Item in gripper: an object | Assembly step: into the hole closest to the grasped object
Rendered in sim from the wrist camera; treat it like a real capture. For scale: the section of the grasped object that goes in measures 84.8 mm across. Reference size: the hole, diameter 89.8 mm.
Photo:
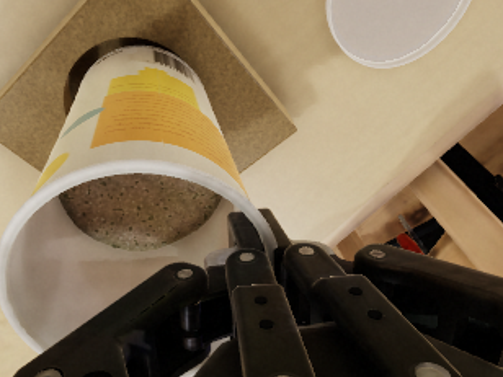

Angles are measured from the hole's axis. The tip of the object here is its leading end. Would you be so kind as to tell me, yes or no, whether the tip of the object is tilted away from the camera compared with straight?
Yes
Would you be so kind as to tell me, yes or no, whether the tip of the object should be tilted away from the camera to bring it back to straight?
No
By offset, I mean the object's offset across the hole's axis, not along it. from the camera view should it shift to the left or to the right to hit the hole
to the left
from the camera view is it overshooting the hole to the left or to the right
to the right
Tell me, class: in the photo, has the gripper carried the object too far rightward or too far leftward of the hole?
It has carried it too far rightward.
